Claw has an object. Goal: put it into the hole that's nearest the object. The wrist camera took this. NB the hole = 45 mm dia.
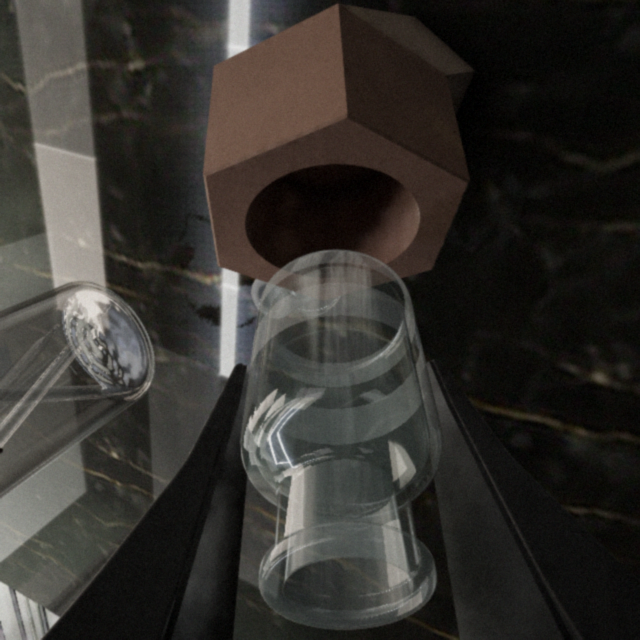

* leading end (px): (334, 310)
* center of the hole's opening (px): (332, 228)
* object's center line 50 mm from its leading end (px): (341, 448)
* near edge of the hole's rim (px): (329, 164)
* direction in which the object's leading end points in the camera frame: [-0.01, -0.62, 0.79]
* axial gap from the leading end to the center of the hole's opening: 10 mm
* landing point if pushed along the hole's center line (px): (333, 282)
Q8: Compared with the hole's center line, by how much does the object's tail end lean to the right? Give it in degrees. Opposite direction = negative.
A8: 0
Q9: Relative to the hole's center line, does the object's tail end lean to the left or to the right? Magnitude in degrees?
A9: 0°
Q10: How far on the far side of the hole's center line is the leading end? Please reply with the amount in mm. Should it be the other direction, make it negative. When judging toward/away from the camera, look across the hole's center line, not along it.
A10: 25
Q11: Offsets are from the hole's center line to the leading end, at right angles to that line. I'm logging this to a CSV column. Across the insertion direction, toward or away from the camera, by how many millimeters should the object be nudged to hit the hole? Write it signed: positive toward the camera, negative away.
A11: 25
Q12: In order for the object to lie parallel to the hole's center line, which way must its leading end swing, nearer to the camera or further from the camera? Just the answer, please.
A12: nearer
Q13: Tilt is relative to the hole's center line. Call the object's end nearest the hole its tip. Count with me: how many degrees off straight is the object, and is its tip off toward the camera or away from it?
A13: 22 degrees, away from the camera.
